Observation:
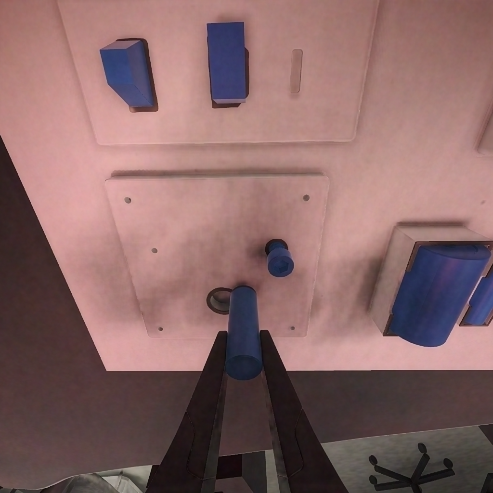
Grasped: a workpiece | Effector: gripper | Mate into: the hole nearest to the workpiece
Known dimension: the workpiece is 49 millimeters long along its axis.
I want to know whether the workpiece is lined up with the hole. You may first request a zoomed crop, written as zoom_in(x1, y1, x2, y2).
zoom_in(180, 240, 330, 390)
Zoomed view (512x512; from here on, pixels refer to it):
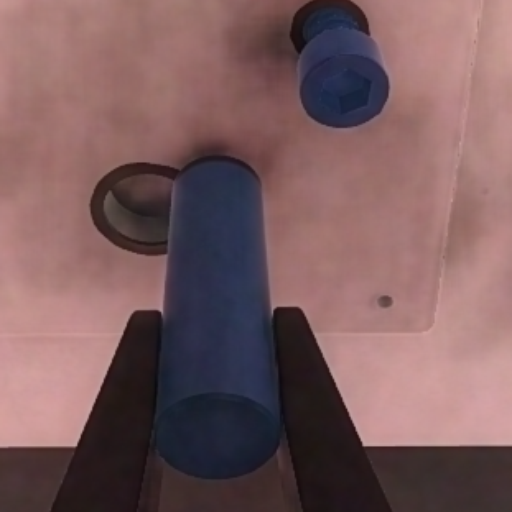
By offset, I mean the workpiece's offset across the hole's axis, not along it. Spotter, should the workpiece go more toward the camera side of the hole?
No
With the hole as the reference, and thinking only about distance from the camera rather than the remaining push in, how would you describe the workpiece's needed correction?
Further from the camera
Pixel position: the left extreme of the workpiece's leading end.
[172, 186]
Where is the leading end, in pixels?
[217, 190]
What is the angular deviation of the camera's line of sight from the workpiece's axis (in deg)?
38°
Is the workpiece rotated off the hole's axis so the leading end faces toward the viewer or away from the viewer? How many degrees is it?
away, 1°
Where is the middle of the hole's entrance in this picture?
[149, 210]
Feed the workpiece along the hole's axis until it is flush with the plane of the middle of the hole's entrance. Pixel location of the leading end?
[217, 181]
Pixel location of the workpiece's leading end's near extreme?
[221, 153]
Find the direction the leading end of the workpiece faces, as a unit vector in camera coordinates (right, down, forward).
[-0.01, -0.44, 0.90]
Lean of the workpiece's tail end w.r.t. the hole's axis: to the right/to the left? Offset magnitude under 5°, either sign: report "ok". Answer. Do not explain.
ok
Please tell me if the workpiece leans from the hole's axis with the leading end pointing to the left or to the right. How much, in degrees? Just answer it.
left, 1°
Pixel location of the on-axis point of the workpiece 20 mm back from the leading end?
[216, 270]
